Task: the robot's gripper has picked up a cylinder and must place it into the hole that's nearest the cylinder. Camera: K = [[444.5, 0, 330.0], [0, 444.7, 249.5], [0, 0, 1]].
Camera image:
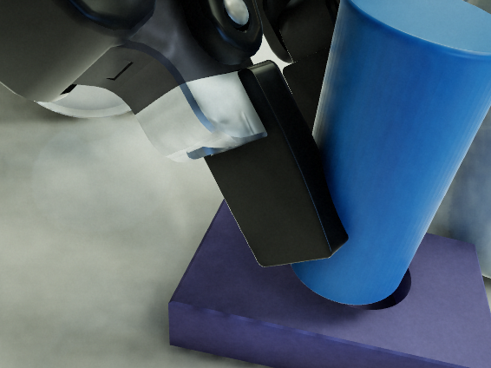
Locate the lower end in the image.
(345, 259)

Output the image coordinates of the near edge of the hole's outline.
(346, 305)

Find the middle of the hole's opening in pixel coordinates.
(358, 267)

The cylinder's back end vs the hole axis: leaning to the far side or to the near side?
Near side

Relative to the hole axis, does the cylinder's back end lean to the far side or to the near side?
Near side

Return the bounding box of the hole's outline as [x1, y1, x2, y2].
[304, 232, 411, 309]

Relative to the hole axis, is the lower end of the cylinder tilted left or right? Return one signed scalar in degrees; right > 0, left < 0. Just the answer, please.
-1.3

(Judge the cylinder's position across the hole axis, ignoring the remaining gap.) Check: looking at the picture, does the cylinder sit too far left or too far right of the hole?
Too far left

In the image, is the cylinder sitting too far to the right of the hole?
No

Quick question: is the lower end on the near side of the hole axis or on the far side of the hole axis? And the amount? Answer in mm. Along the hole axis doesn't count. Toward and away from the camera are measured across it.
Near side, 8 mm

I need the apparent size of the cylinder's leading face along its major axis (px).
117 px

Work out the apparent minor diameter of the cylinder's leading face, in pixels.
82 px

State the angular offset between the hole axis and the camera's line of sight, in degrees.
49.1°

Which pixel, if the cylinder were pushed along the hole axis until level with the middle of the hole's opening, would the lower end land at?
(338, 281)

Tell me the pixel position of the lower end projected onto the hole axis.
(365, 246)

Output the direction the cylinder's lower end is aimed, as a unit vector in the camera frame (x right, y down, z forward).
[-0.21, 0.69, 0.70]

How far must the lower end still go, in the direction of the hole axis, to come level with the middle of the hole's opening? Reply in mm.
8 mm
